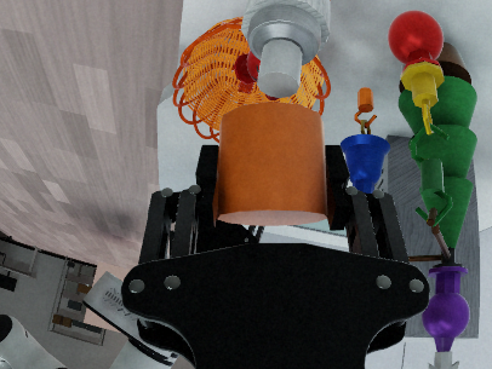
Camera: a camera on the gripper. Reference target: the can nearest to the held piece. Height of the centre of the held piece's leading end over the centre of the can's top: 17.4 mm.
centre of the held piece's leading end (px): (271, 123)
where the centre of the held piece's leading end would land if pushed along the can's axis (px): (276, 90)
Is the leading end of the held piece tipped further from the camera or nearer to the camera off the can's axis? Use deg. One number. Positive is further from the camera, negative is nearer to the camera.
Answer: -10
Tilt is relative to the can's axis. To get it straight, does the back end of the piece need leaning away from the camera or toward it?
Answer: Toward the camera
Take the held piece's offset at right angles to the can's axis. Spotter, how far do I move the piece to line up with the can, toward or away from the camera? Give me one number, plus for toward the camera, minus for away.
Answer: +3.5 mm
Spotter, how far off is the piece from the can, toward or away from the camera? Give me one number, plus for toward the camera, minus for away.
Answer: -3.5 mm
